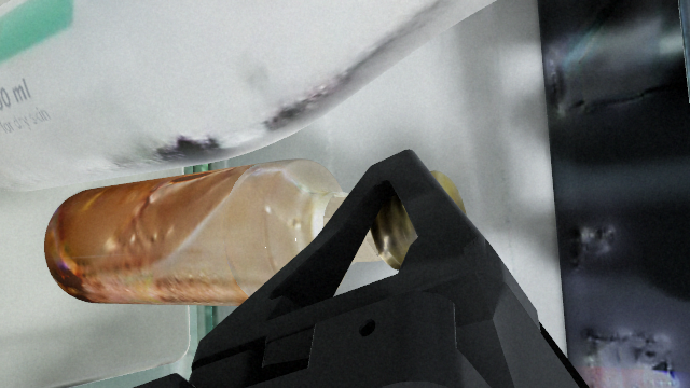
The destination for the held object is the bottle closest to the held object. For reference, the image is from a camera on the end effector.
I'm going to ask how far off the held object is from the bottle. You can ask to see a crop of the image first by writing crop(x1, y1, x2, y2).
crop(330, 160, 490, 320)
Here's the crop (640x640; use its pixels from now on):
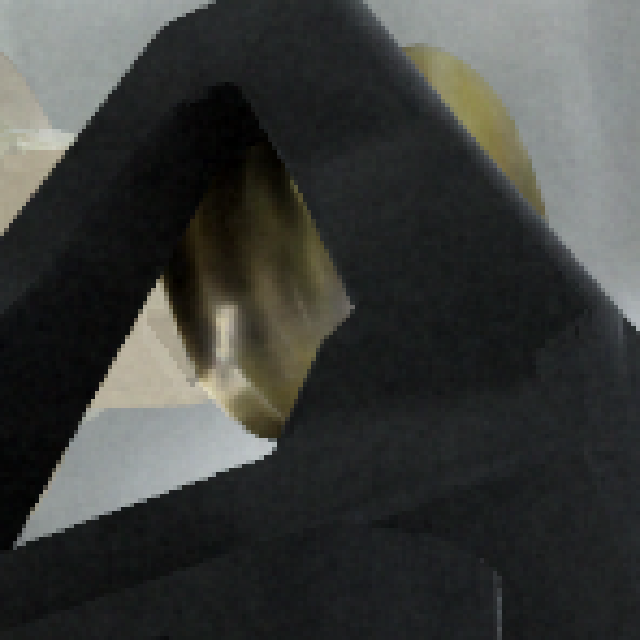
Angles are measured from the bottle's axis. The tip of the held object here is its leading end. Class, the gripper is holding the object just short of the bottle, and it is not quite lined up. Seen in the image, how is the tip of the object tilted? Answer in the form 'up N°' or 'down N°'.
down 7.4°
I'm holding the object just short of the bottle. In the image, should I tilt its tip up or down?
Up
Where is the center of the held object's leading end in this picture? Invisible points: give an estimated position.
(254, 264)
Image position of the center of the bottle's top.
(204, 266)
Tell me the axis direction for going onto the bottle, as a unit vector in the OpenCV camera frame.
[-0.83, 0.09, 0.56]
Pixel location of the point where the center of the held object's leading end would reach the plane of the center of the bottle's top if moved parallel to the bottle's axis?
(208, 267)
